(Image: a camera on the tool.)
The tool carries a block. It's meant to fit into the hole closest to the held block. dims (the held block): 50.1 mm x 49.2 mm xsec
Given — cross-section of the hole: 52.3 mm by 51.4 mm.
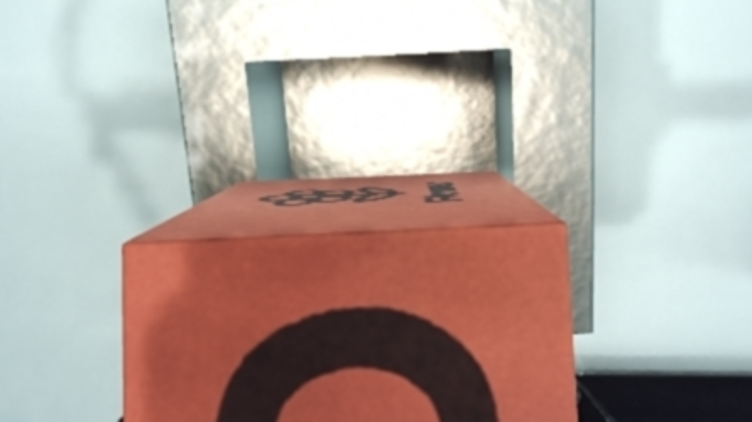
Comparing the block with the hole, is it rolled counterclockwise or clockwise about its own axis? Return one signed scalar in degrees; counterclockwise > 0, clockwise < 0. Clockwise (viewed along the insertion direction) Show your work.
Across its leading end, its midline runs from (241, 312) to (502, 298)
Matched to the hole, that would run from (241, 314) to (502, 296)
So it's rolled about 1° clockwise
=> -1

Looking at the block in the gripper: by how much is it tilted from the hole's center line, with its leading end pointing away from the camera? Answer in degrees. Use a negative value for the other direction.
15

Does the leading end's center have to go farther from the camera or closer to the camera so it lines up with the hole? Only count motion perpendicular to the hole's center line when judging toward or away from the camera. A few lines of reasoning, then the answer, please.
Leading end at (372, 305), hole at (385, 178)
Gap along the axis ≈ 11.9 mm
Pushed straight in, it lands at (376, 272)
Its miss has a component of 94.1 px farther from the camera
Scale that way ≈ 4.47 px/mm
Offset = 94.1 / 4.47 = 21.1 mm
=> closer
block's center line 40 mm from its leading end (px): (360, 410)
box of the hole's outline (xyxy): [244, 48, 516, 298]
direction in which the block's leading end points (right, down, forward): [-0.03, 0.07, 1.00]
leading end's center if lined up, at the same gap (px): (382, 203)
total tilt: 15 degrees
